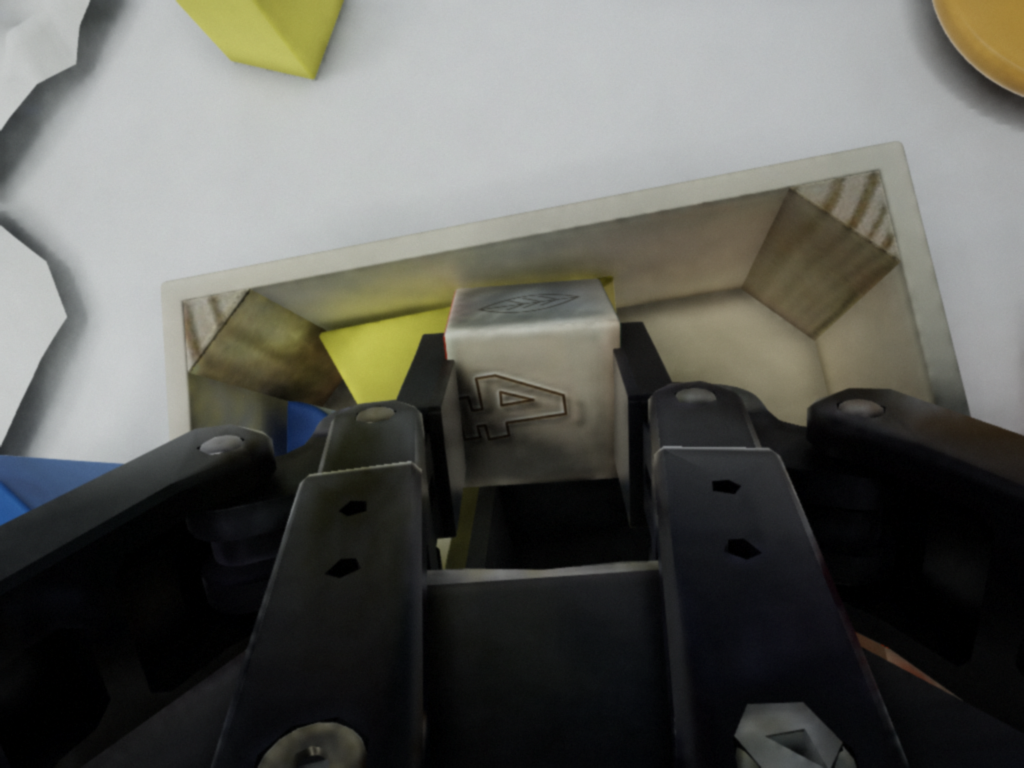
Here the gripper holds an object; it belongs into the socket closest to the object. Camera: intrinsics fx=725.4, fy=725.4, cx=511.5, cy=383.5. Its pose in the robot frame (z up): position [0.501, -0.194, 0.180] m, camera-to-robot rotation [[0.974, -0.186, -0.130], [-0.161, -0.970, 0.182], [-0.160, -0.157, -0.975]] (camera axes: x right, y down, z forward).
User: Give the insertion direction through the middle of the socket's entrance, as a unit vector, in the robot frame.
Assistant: [0.00, -0.84, -0.55]
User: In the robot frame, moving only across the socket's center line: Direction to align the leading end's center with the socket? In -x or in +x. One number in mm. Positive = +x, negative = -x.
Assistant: +6.0
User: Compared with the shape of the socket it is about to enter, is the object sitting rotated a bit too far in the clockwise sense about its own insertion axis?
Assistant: No
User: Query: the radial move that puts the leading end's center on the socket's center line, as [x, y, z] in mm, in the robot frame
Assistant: [6.0, -8.6, 13.1]
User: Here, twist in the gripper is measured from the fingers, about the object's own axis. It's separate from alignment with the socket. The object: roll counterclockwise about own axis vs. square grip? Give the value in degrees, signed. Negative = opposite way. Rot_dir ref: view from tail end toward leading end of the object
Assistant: +1
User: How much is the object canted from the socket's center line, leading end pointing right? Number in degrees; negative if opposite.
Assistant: -9
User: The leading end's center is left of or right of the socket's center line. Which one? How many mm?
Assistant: 4.3 mm left
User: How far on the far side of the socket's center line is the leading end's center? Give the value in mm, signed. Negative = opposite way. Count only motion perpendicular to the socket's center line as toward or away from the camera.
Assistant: +16.2
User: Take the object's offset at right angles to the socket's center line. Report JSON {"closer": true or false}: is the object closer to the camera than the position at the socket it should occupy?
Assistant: {"closer": false}
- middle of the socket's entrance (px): (576, 514)
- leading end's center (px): (537, 447)
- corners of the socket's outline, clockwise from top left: (496, 481), (654, 454), (681, 558), (481, 588)
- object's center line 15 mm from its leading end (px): (533, 377)
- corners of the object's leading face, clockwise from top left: (467, 421), (602, 411), (623, 479), (459, 490)
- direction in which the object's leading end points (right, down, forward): [0.07, 0.93, 0.37]
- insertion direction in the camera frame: [0.22, 0.90, 0.38]
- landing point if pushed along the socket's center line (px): (544, 475)
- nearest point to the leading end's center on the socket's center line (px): (569, 484)
